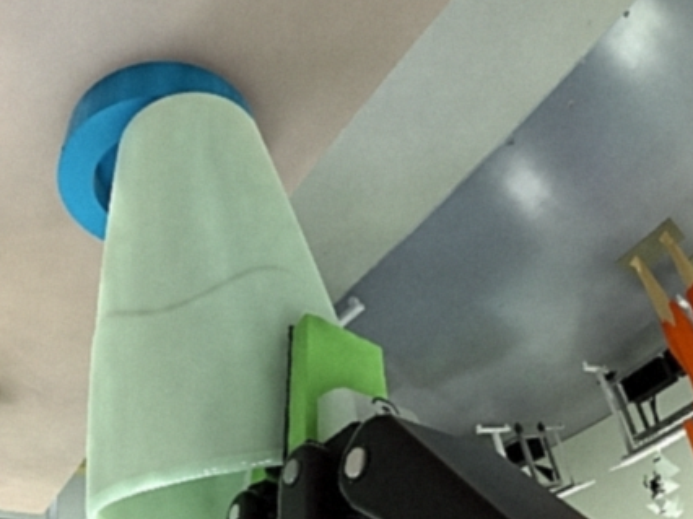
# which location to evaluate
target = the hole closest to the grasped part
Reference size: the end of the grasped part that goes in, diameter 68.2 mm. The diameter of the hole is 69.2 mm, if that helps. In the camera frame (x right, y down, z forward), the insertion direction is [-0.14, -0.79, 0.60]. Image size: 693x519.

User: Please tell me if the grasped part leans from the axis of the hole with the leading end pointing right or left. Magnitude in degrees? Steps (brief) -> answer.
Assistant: Leading end at (189, 151)
50 mm back along its center line: (199, 226)
If it were straight, that would be at (194, 229)
The difference has a component of 5.1 px right
At about 2.5 px/mm, that's 5.1 / 2.5 = 2.0 mm
Its tail end leans asin(2.0 / 50) = 2° that way, so its leading end points left
So: left, 2°
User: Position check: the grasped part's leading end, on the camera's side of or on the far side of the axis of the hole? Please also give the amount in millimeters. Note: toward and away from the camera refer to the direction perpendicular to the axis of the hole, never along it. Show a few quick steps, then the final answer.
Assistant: Leading end at (189, 151), hole at (161, 185)
Gap along the axis ≈ 3.1 mm
Pushed straight in, it lands at (189, 147)
Its miss has a component of 37.5 px towards the camera
Scale that way ≈ 1.56 px/mm
Offset = 37.5 / 1.56 = 24.0 mm
So: camera's side, 24.0 mm
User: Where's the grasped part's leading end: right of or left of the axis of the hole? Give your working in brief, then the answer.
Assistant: Leading end at (189, 151), hole at (161, 185)
Gap along the axis ≈ 3.1 mm
Pushed straight in, it lands at (189, 147)
Its miss has a component of 29.3 px right
Scale that way ≈ 2.04 px/mm
Offset = 29.3 / 2.04 = 14.4 mm
So: right
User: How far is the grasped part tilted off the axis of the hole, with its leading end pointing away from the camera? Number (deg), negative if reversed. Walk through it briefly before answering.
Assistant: Leading end at (189, 151)
50 mm back along its center line: (199, 226)
If it were straight, that would be at (194, 229)
The difference has a component of 2.3 px towards the camera
At about 1.72 px/mm, that's 2.3 / 1.72 = 1.3 mm
Its tail end leans asin(1.3 / 50) = 1° that way, so its leading end points away from the camera
So: 1
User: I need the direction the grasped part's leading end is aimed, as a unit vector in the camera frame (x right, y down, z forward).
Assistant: [-0.19, -0.77, 0.61]
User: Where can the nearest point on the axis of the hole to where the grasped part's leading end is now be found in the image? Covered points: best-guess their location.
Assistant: (161, 190)
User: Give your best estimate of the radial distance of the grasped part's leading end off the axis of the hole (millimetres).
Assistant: 28.0 mm
